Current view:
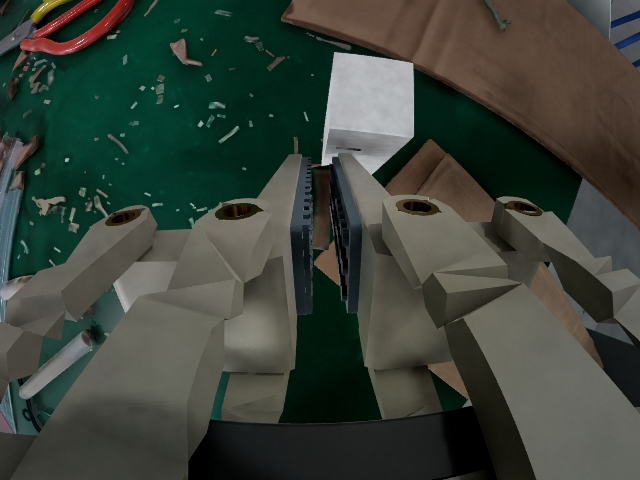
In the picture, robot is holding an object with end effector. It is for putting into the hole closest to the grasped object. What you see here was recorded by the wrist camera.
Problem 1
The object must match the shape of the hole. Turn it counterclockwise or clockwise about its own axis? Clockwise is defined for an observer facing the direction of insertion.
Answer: Clockwise
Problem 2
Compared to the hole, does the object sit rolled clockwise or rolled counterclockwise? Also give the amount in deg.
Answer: 16 deg counterclockwise
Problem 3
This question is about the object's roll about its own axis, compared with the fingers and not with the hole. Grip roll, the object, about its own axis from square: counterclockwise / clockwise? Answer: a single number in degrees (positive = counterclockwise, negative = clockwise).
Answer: 15
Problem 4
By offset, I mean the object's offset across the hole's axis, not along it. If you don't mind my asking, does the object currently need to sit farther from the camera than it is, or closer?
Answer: closer
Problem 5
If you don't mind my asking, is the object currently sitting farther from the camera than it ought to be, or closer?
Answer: farther
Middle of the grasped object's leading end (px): [324, 164]
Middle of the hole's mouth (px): [348, 148]
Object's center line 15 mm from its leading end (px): [321, 207]
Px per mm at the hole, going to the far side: 0.8
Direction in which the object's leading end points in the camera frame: [0.08, -1.00, -0.04]
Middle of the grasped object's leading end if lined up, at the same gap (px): [347, 164]
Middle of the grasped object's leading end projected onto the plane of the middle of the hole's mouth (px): [325, 148]
